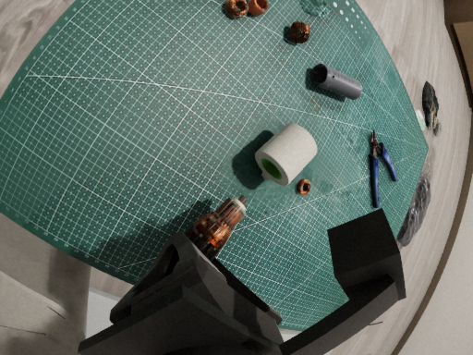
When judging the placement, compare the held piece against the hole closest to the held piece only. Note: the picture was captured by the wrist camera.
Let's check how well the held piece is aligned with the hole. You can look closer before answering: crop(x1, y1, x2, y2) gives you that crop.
crop(190, 150, 320, 280)
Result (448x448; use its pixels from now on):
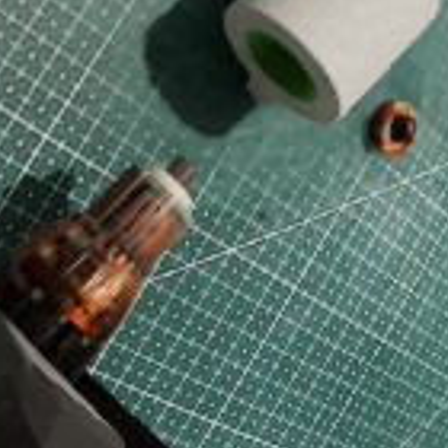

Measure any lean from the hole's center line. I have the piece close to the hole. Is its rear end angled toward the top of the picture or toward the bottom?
Bottom

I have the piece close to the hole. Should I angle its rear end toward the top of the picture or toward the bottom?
Top

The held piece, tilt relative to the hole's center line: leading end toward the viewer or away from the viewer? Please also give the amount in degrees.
Toward, 1°

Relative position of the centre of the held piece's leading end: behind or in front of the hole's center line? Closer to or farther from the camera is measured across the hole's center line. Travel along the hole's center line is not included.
In front

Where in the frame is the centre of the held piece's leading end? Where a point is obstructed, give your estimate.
(189, 164)

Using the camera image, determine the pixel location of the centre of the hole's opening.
(280, 66)

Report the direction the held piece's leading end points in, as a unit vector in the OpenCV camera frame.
[0.69, -0.68, 0.24]

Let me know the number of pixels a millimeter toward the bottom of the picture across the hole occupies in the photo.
4.0

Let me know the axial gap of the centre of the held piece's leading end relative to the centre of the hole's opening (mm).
36 mm

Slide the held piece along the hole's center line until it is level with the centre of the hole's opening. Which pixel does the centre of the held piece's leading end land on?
(296, 60)
